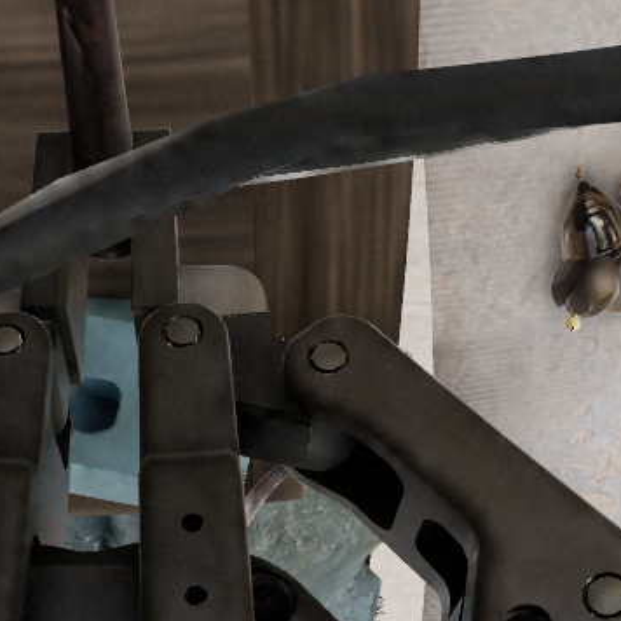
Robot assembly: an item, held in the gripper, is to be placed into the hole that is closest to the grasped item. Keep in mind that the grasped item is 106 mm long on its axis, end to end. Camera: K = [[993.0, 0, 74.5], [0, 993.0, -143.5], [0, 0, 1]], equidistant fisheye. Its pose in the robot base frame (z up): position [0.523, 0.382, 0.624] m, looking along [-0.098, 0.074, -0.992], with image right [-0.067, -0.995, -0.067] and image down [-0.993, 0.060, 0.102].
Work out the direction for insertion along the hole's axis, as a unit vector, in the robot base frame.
[-0.87, 0.00, -0.50]

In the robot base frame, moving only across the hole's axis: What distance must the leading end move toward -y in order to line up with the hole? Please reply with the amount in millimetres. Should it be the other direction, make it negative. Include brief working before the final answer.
Move to the right ≈ -10.1 mm, along [0.08, -0.99, -0.13]
Move away from the viewer ≈ 2.1 mm, along [0.50, 0.15, -0.86]
y: -10.1 × -0.99 + 2.1 × 0.15 = 10.3 mm
So: -10.3

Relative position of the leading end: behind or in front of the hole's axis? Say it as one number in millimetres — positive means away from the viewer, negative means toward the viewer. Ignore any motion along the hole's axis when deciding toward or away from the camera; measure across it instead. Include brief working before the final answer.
Leading end at [114, 238], hole at [90, 403]
Gap along the axis ≈ 78.2 mm
Pushed straight in, it lands at [134, 404]
Its miss has a component of 7.9 px toward the viewer
Scale that way ≈ 3.69 px/mm
Offset = 7.9 / 3.69 = 2.1 mm
So: -2.1

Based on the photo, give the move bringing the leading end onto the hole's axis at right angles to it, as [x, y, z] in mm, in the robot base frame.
[0.3, 10.3, -0.5]

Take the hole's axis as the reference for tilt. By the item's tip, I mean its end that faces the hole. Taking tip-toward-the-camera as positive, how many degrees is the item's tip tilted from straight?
9 degrees

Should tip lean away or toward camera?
away
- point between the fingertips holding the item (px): [108, 170]
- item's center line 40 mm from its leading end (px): [92, 63]
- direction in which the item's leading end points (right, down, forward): [0.11, 0.89, 0.44]
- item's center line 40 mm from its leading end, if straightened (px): [96, 93]
